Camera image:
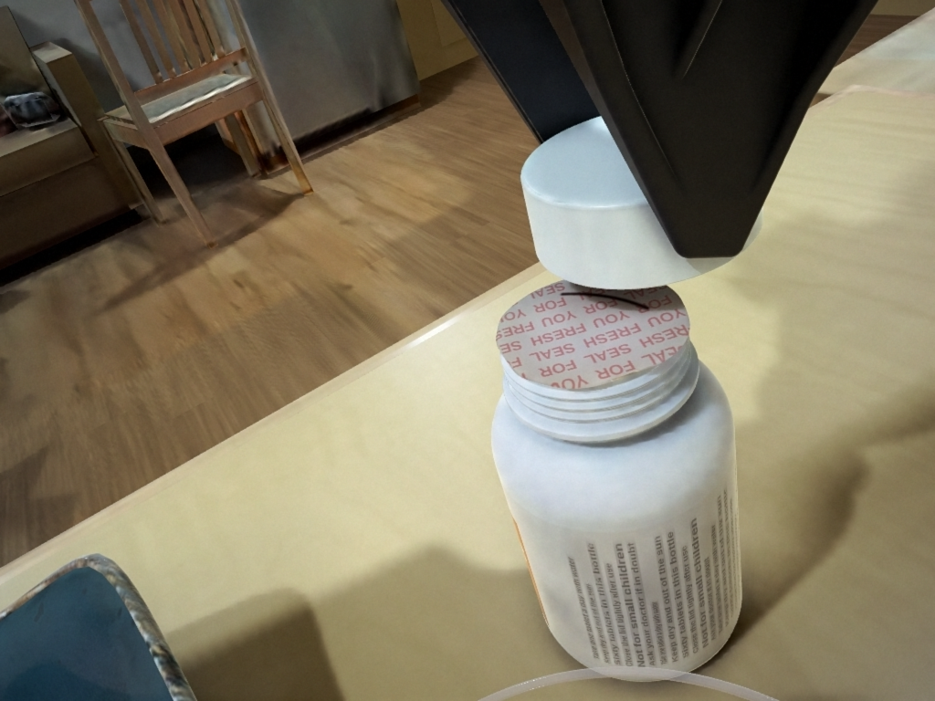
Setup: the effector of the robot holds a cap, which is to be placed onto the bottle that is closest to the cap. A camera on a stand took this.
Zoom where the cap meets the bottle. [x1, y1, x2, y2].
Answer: [300, 50, 750, 500]
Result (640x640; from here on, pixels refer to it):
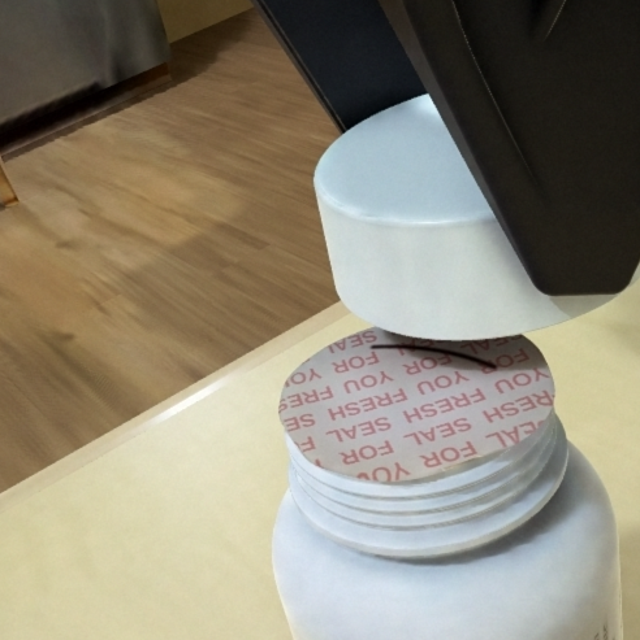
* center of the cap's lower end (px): x=490, y=253
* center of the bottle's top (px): x=409, y=390
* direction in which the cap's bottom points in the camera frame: [0.25, 0.78, 0.57]
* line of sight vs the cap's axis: 61°
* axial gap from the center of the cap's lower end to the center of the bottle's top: 8 mm
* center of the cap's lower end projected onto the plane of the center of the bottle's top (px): x=495, y=302
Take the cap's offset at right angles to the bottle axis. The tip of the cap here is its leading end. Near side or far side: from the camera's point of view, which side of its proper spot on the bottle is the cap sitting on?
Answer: Far side
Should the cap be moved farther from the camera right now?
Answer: No
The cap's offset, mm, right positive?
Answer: 13 mm
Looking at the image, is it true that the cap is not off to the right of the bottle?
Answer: No
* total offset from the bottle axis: 23 mm
